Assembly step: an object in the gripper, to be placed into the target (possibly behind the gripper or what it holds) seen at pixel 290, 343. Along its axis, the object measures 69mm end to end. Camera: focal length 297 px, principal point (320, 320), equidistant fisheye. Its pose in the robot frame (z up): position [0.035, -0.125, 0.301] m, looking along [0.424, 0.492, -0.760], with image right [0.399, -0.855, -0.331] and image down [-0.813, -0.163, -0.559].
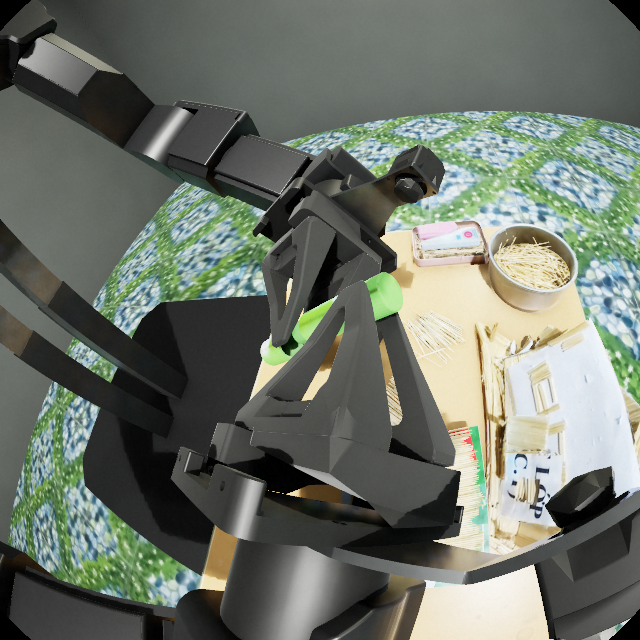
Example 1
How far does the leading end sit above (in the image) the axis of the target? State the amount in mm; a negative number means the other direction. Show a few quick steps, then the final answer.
Leading end at (301, 332), target at (290, 343)
Gap along the axis ≈ 12.1 mm
Pushed straight in, it lands at (291, 337)
Its miss has a component of 5.5 px up in the image
Scale that way ≈ 1.58 px/mm
Offset = 5.5 / 1.58 = 3.5 mm
Final answer: +3.5
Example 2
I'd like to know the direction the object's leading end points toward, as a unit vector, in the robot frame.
[-0.19, 0.84, -0.51]
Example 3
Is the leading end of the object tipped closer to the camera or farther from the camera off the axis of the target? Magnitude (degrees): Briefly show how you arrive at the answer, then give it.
If it were straight, the object would be seen about 39° from end-on
It's seen about 40° from end-on
Its back end leans 40 - 39 = 1° farther from the camera, so its leading end points closer to the camera
Final answer: Closer, 1°
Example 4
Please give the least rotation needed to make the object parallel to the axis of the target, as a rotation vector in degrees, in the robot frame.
[-1, 0, 0]
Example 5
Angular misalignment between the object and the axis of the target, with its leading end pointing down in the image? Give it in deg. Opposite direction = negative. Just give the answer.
-1
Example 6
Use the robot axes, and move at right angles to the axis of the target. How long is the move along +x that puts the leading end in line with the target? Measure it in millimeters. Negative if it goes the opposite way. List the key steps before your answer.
Move down in the image ≈ 3.5 mm, along [-0.57, -0.53, -0.63]
Move farther from the camera ≈ -2.2 mm, along [0.80, -0.18, -0.57]
x: 3.5 × -0.57 + -2.2 × 0.8 = -3.8 mm
Final answer: -3.8
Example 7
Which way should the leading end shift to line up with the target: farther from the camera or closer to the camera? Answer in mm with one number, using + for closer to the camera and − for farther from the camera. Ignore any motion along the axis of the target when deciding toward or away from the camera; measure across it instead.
+2.2
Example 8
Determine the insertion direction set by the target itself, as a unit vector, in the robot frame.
[-0.18, 0.83, -0.53]
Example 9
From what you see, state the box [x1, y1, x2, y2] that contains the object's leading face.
[291, 321, 311, 344]
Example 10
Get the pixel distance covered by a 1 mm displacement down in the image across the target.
1.6
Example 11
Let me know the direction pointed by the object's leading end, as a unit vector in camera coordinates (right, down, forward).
[-0.63, 0.30, 0.72]
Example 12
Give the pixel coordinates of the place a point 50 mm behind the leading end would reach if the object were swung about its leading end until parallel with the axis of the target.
(360, 303)
